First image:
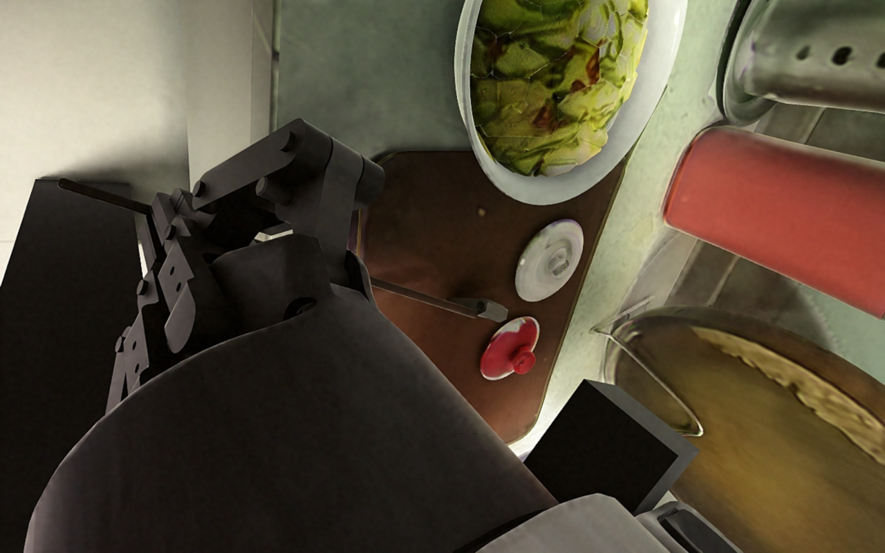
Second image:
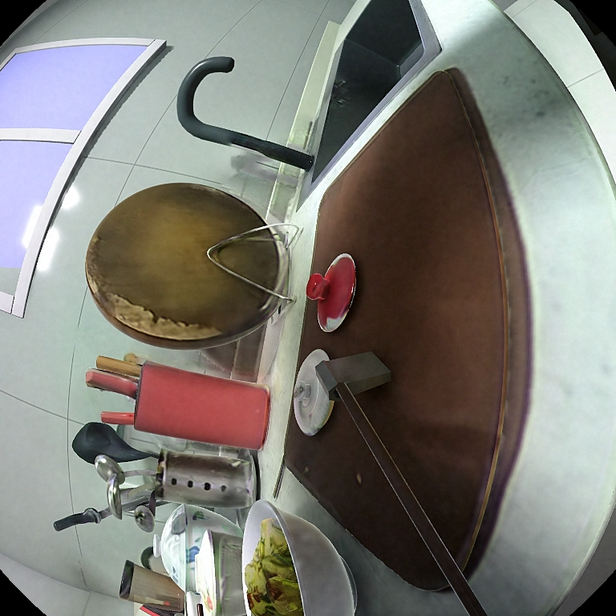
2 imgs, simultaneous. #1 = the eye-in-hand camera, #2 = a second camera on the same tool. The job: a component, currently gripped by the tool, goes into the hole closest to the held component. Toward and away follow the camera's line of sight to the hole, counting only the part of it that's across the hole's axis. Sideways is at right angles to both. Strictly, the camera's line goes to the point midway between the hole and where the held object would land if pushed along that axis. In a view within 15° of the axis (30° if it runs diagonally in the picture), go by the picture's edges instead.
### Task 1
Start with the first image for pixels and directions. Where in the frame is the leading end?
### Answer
(476, 314)
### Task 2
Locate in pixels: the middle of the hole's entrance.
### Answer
(480, 305)
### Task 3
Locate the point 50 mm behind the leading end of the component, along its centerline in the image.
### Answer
(435, 301)
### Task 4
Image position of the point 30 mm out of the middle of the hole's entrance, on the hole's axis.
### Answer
(456, 296)
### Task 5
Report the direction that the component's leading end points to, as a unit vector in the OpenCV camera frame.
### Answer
[0.62, 0.24, 0.75]
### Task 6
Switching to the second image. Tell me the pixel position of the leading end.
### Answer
(339, 384)
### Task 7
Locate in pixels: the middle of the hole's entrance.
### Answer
(338, 393)
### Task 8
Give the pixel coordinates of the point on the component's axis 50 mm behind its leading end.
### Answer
(372, 440)
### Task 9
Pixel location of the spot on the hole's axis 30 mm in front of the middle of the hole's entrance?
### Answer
(357, 424)
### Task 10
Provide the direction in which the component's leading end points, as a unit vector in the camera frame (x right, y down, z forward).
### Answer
[-0.20, -0.29, 0.93]
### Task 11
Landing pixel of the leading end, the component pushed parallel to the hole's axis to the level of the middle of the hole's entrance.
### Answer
(338, 382)
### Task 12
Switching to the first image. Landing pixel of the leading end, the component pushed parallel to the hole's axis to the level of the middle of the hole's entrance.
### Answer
(477, 315)
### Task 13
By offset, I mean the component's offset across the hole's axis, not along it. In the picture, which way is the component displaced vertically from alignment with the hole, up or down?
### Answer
Down
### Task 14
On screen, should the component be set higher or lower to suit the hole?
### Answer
higher
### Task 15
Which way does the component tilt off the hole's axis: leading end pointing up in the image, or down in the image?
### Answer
up
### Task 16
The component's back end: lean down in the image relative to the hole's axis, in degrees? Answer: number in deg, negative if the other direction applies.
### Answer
2
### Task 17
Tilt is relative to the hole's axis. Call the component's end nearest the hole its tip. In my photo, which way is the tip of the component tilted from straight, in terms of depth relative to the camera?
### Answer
Away from the camera
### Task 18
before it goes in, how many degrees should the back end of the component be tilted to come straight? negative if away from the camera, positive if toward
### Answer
-3°
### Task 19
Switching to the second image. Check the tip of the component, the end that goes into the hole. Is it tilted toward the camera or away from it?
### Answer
Away from it
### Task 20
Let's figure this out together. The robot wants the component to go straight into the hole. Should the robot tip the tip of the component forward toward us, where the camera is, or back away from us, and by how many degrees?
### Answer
Forward toward us, 3 degrees.
